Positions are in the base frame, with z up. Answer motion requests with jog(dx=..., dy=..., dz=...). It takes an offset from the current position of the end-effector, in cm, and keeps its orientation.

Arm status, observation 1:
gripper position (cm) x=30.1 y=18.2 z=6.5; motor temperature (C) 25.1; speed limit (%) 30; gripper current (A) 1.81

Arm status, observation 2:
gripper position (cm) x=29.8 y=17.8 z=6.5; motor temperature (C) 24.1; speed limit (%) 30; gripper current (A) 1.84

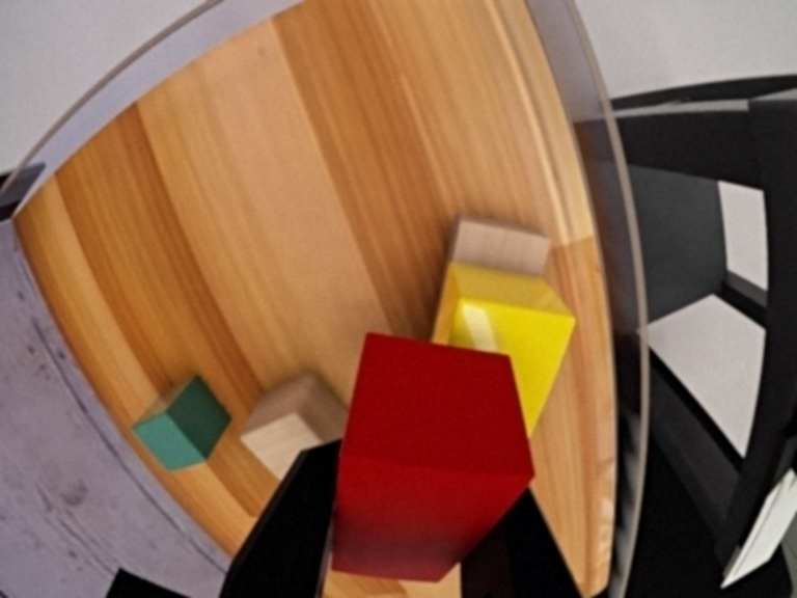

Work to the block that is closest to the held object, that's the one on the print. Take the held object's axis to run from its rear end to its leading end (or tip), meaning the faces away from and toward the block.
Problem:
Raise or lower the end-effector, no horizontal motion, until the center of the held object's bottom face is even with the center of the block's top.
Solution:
jog(dx=0.0, dy=0.0, dz=-0.8)
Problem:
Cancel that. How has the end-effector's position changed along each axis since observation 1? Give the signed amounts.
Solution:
x=-0.3 y=-0.4 z=0.0
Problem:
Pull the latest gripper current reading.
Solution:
1.84 A
